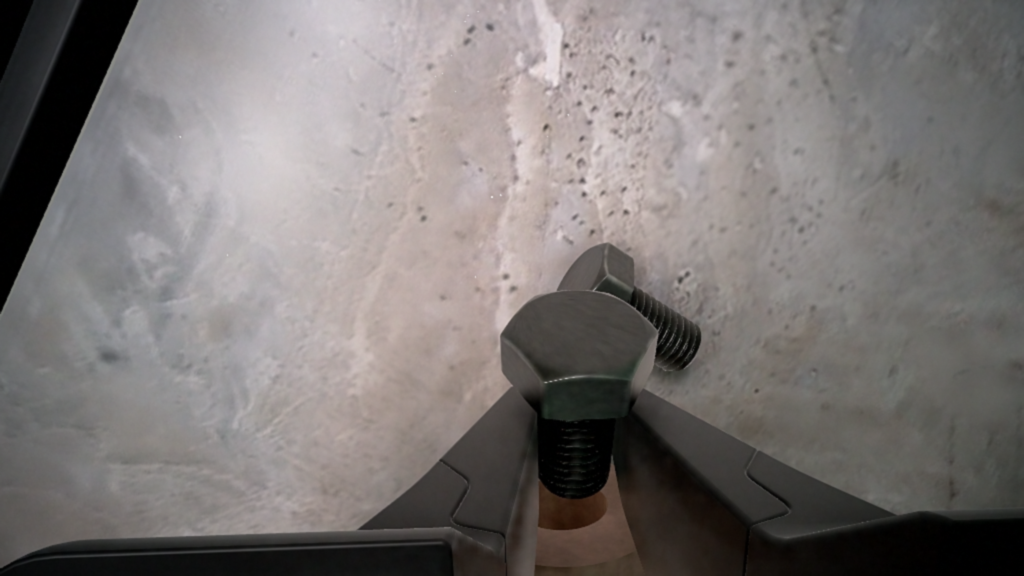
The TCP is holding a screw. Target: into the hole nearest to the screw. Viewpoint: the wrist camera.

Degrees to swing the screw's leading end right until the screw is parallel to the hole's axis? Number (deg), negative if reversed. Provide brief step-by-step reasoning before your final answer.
Leading end at (573, 471)
30 mm back along its center line: (580, 346)
If it were straight, that would be at (571, 313)
The difference has a component of 7.3 px right
At about 6.06 px/mm, that's 7.3 / 6.06 = 1.2 mm
Its back end leans asin(1.2 / 30) = 2° that way, so its leading end points left
Answer: 2
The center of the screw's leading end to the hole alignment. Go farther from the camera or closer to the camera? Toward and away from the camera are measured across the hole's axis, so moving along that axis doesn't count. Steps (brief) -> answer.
Leading end at (573, 471), hole at (559, 502)
Gap along the axis ≈ 12.2 mm
Pushed straight in, it lands at (573, 531)
Its miss has a component of 28.7 px closer to the camera
Scale that way ≈ 2.86 px/mm
Offset = 28.7 / 2.86 = 10.0 mm
Answer: farther
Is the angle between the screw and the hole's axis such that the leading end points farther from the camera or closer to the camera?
farther
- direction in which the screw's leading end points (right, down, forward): [0.02, 0.82, 0.57]
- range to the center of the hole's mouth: 13.2 cm
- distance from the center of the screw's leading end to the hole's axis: 10.4 mm
